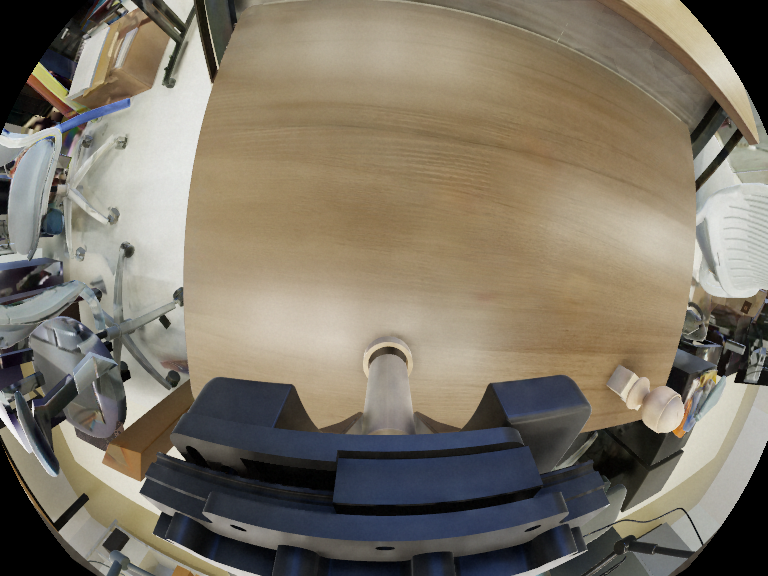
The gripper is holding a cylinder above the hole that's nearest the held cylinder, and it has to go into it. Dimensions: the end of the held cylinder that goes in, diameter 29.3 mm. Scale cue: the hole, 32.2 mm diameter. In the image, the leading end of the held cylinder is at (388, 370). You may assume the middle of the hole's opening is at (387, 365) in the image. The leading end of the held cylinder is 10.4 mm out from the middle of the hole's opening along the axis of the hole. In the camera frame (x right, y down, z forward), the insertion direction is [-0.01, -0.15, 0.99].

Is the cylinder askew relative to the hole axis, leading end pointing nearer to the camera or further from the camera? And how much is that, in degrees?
nearer, 2°
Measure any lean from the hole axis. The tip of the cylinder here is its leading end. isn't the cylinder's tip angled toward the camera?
yes
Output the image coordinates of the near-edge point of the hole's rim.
(386, 346)
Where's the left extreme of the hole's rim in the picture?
(367, 366)
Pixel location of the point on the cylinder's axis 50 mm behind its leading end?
(388, 407)
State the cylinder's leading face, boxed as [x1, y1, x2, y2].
[369, 353, 407, 386]
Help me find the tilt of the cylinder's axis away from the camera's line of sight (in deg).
28°
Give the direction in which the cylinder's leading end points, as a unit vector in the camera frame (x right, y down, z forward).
[0.01, -0.19, 0.98]
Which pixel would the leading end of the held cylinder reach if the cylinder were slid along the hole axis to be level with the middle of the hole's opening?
(387, 365)
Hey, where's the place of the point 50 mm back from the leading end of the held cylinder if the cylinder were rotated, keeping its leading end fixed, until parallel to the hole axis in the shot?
(390, 404)
